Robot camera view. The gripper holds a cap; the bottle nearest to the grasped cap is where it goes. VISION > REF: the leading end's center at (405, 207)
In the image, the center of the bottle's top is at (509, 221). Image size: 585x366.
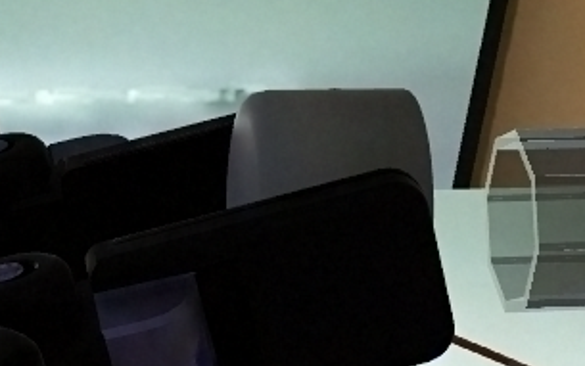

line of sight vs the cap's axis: 76°
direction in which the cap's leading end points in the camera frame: [0.96, -0.01, 0.28]
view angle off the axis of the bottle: 73°
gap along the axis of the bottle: 12.9 mm
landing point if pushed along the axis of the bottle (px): (510, 205)
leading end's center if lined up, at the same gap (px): (405, 224)
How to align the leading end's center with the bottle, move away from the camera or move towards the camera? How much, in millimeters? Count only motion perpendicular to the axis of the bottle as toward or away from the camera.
0.4 mm away
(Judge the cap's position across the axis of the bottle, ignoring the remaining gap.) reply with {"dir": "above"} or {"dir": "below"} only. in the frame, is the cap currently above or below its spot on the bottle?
{"dir": "above"}
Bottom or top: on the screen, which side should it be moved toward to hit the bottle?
bottom
